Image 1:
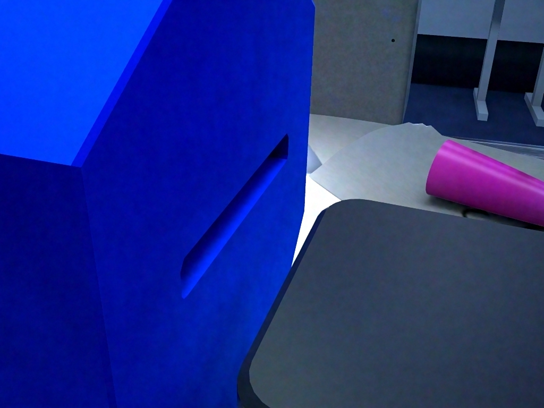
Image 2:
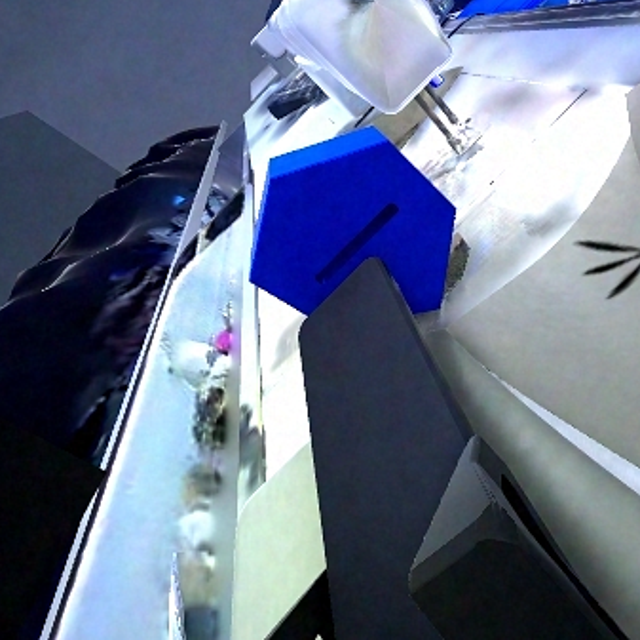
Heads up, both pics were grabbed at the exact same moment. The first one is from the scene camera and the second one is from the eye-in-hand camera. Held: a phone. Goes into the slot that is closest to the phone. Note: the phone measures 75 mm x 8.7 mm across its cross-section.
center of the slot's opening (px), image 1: [246, 199]
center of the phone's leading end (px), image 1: [285, 286]
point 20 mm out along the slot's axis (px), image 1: [322, 212]
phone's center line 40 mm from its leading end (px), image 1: [483, 332]
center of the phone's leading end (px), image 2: [338, 291]
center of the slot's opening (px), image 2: [356, 244]
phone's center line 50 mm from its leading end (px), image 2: [356, 355]
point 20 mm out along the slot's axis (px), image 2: [363, 261]
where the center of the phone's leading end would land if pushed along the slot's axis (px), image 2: [333, 274]
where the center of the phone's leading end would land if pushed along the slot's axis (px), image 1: [203, 269]
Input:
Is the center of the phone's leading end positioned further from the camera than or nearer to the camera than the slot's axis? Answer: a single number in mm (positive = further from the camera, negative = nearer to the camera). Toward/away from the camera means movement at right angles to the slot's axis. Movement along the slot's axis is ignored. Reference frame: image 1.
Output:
-20.4
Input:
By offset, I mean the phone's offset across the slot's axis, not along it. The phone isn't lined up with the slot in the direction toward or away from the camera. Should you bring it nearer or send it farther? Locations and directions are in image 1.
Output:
Farther
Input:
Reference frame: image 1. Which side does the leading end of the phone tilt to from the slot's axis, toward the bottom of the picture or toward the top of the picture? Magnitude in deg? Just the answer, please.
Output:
up, 1°
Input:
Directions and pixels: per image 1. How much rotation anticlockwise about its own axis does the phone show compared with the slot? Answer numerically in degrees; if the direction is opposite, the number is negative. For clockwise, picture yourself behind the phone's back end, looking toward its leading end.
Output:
1
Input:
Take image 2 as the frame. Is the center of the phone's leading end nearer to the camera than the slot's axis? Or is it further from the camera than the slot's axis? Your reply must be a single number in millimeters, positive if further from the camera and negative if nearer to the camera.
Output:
16.5
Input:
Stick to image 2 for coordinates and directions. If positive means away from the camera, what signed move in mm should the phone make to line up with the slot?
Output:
-16.5 mm
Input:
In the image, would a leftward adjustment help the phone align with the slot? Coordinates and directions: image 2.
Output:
No
